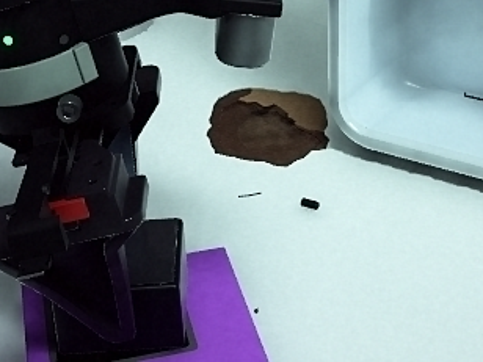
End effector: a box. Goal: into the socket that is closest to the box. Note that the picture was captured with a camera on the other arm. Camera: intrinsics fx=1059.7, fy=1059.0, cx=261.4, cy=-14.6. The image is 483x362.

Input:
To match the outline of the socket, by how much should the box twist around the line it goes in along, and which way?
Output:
Anticlockwise, 12°.

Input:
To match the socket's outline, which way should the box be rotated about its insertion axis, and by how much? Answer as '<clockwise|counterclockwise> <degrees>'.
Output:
counterclockwise 12

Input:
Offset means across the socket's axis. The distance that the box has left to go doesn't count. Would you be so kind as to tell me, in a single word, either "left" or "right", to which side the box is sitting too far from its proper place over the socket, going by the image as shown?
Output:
right

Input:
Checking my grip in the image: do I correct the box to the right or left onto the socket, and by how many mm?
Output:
Left, 4.1 mm

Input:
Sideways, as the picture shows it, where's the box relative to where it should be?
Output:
Too far right
